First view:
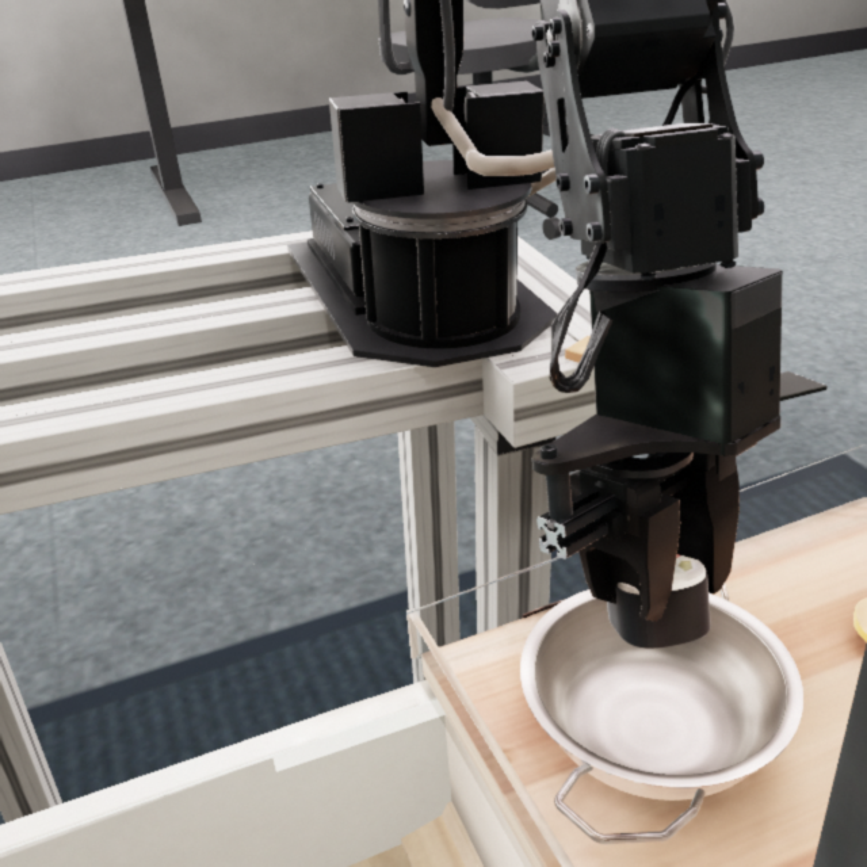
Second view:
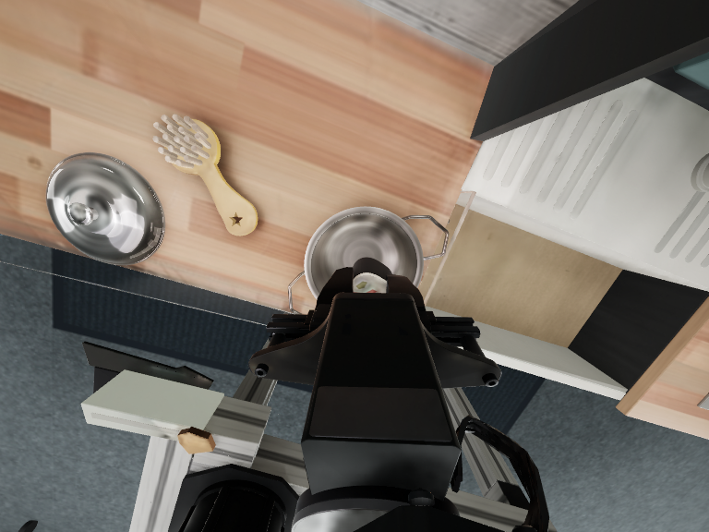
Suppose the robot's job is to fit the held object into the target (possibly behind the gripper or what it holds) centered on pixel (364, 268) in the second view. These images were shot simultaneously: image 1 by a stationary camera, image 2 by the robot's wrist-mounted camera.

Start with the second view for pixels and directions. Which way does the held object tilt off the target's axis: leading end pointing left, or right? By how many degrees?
7.5° right
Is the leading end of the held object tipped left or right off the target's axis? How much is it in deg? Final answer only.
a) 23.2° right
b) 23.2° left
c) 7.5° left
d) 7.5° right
d
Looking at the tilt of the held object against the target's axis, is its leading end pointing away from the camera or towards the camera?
towards
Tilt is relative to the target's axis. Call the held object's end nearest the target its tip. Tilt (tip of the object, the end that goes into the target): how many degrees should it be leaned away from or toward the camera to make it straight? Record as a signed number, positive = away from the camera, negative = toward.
12.1°
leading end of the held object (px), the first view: (659, 622)
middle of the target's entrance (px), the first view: (656, 671)
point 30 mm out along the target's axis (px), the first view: (662, 606)
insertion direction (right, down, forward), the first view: [0.06, 0.85, 0.52]
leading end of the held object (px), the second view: (367, 278)
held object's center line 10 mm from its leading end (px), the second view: (367, 286)
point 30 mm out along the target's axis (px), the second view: (367, 281)
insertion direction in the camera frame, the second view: [-0.03, -0.29, 0.96]
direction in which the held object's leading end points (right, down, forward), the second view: [0.05, -0.50, 0.86]
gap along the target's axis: 23.0 mm
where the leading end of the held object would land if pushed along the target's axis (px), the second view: (365, 268)
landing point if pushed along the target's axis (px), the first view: (654, 671)
